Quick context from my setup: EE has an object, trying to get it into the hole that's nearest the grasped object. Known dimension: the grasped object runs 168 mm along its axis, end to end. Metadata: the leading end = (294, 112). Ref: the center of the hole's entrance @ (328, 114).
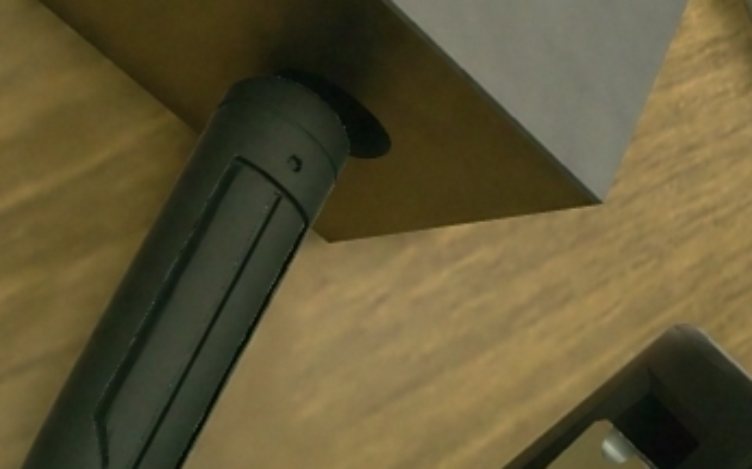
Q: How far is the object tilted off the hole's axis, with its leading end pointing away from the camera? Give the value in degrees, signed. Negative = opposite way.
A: 6
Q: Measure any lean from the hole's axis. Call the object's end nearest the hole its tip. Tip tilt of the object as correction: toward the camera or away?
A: As correction, the tip should be tilted 6° toward the camera.
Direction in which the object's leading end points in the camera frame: [0.40, -0.76, 0.52]
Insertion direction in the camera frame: [0.41, -0.80, 0.43]
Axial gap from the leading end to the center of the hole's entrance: 2.0 mm
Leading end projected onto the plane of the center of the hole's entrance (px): (301, 99)
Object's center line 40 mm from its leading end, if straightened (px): (156, 370)
